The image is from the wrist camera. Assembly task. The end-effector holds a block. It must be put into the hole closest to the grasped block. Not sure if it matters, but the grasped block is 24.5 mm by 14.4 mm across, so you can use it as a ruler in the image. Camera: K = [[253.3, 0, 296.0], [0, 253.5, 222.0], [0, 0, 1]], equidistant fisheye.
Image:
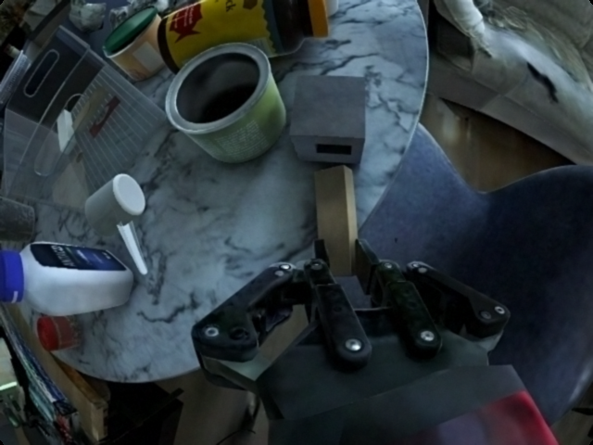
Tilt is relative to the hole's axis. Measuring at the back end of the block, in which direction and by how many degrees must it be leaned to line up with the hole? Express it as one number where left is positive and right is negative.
+8°
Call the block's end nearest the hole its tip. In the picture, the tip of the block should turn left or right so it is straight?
right
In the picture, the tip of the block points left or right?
left
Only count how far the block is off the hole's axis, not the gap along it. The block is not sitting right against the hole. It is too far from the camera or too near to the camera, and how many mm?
Too far from the camera, by 7.8 mm.
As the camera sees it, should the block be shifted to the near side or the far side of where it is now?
the near side
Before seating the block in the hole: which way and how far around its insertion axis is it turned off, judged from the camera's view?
counterclockwise 27°
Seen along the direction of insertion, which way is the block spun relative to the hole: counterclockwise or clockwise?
It's spun counterclockwise.
